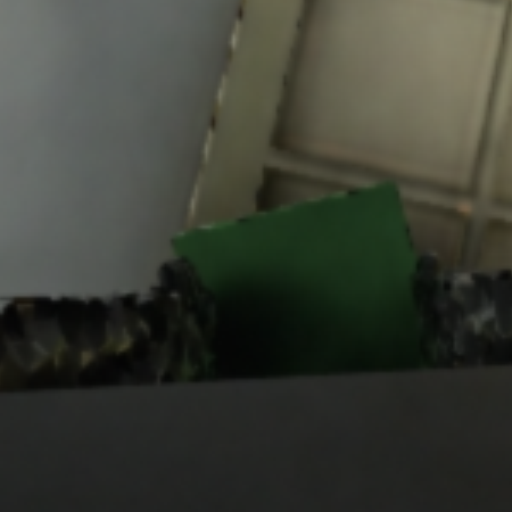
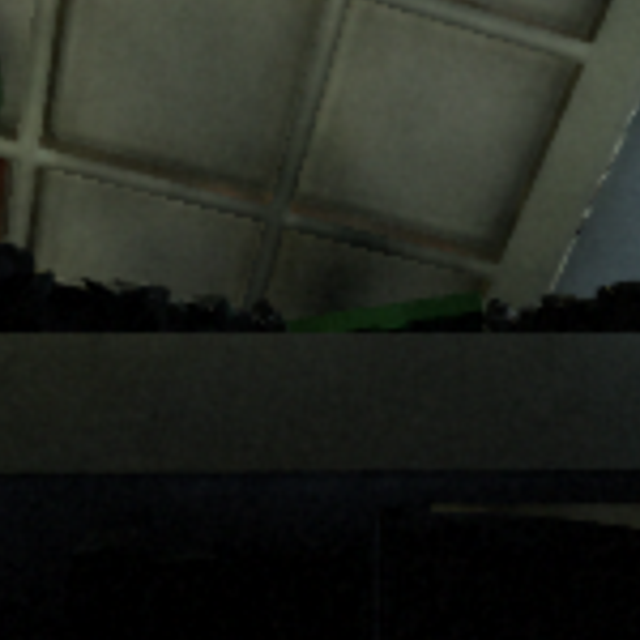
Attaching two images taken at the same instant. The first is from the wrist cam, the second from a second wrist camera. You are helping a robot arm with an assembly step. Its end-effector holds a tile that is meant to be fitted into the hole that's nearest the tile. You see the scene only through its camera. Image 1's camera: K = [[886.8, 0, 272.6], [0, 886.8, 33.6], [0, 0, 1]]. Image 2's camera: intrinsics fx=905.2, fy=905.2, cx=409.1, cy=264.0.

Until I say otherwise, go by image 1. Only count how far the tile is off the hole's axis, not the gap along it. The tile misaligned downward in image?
Yes
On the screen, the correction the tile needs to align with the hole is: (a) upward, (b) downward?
(a) upward
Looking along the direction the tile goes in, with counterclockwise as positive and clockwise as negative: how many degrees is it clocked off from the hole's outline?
27°
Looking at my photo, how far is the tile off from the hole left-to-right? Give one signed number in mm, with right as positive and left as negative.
-3.5 mm
